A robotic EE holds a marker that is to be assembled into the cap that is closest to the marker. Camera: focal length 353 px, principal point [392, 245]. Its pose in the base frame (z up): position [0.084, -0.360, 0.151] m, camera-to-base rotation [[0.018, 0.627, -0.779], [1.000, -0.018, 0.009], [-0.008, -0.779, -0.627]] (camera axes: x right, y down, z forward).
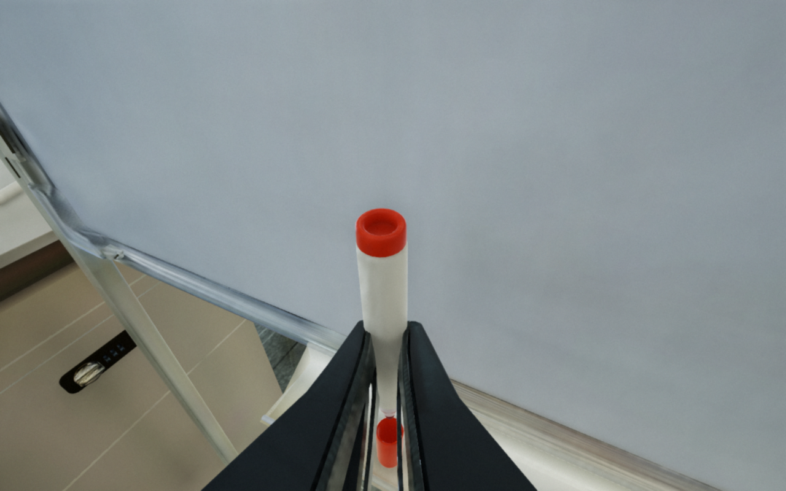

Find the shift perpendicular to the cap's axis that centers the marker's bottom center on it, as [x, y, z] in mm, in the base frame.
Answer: [3.6, -0.1, 0.0]
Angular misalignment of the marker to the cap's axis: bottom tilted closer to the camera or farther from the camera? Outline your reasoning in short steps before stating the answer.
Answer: If it were straight, the marker would be seen about 25° from end-on
It's seen about 21° from end-on
Its top leans 25 - 21 = 4° closer to the camera, so its bottom points farther from the camera
Answer: farther
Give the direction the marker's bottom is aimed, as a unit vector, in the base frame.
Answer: [-0.08, 0.01, -1.00]
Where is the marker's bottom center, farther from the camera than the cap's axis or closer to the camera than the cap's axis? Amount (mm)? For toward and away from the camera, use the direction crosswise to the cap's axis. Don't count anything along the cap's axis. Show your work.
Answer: Bottom at [389, 417], cap at [389, 430]
Gap along the axis ≈ 3.0 mm
Pushed straight in, it lands at [390, 420]
Its miss has a component of 9.5 px farther from the camera
Scale that way ≈ 2.68 px/mm
Offset = 9.5 / 2.68 = 3.5 mm
Answer: 3.5 mm farther
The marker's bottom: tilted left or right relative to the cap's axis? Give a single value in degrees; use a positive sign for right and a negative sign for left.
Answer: 0
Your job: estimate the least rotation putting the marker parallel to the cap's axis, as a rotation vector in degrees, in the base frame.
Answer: [0, -4, 0]
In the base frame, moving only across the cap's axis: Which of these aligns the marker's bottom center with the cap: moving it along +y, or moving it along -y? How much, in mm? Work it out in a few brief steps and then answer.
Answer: Move right ≈ -0.2 mm, along [-0.02, 1.00, 0.00]
Move farther from the camera ≈ -3.6 mm, along [-1.00, -0.02, 0.00]
y: -0.2 × 1.0 + -3.6 × -0.02 = -0.1 mm
Answer: 0.1 mm -y
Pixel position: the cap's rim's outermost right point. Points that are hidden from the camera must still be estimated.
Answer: [401, 429]
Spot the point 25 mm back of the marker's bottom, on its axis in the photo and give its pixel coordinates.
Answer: [388, 387]
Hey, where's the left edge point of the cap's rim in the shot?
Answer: [377, 430]
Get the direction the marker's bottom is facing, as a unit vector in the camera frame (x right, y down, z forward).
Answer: [0.01, 0.73, 0.69]
